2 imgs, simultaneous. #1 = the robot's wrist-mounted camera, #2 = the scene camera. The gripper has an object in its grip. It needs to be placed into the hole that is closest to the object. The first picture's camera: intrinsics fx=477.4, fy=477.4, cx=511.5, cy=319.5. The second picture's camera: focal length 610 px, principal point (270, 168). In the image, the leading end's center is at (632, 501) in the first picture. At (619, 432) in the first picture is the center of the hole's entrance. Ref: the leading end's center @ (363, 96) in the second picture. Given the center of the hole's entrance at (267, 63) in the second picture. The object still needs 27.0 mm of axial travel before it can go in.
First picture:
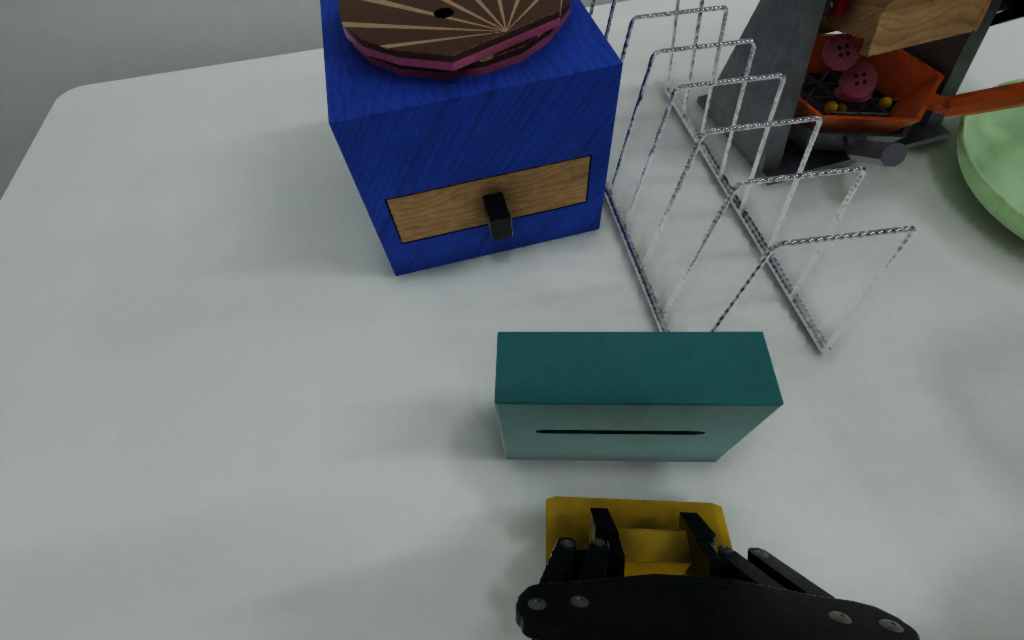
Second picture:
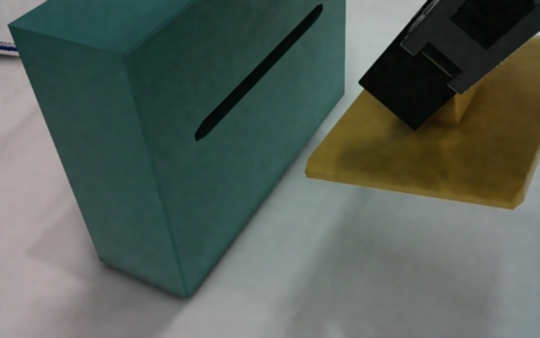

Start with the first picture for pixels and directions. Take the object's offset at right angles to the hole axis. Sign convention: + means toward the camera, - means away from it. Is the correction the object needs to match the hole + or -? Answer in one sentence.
The correction is +.
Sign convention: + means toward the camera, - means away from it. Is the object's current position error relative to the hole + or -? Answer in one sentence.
The error is -.
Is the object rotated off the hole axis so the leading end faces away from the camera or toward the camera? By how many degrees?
12° away
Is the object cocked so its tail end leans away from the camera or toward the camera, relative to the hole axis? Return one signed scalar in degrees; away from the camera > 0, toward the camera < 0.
-12
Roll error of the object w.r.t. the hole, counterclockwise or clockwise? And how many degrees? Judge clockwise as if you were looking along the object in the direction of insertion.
1° clockwise
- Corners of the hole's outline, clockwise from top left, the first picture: (535, 429), (706, 431), (702, 434), (535, 433)
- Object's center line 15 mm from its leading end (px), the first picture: (637, 539)
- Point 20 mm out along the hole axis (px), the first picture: (624, 480)
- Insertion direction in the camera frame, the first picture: [0.02, -0.85, 0.53]
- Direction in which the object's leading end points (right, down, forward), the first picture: [0.05, -0.72, 0.69]
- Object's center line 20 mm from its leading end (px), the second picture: (435, 101)
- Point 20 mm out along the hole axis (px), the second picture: (333, 79)
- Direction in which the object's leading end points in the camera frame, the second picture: [-0.83, -0.13, 0.54]
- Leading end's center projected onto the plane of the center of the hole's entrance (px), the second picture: (275, 74)
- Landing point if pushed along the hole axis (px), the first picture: (625, 436)
